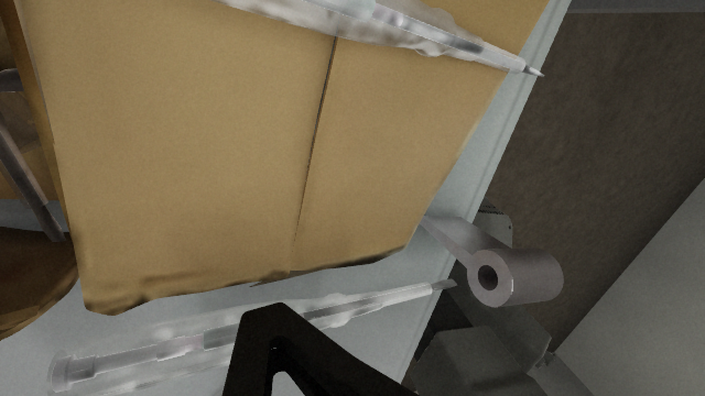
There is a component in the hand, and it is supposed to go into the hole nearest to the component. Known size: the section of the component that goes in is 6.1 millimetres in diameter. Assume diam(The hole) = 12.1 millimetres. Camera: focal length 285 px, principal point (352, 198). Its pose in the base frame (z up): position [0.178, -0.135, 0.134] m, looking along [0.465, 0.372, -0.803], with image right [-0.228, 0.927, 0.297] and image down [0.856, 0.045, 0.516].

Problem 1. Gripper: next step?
Tilt the component's back end 6° up in the image and 2° away from the camera, pivoting on its leading end. Move the component 9 mm toward the camera. Then guide it straight in.
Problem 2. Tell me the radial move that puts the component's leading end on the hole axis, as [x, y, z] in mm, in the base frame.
[-7.1, 0.0, 5.1]
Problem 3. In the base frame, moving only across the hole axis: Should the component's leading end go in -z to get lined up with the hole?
No
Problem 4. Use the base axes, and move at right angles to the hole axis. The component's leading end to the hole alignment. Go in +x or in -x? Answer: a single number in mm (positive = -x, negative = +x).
+7
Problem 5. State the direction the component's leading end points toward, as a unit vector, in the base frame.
[-0.04, 0.99, -0.11]
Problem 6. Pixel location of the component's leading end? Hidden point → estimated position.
(454, 282)
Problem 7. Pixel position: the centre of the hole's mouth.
(487, 277)
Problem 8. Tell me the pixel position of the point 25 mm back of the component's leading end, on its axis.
(413, 291)
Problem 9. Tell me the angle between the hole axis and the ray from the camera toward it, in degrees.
44°
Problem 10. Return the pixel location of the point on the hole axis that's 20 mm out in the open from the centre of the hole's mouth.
(454, 280)
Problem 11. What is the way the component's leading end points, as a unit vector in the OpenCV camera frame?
[0.90, -0.04, 0.44]
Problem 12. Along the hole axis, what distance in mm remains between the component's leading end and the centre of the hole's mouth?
13 mm
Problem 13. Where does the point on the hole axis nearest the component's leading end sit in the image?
(466, 279)
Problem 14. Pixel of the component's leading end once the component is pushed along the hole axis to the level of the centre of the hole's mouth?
(474, 280)
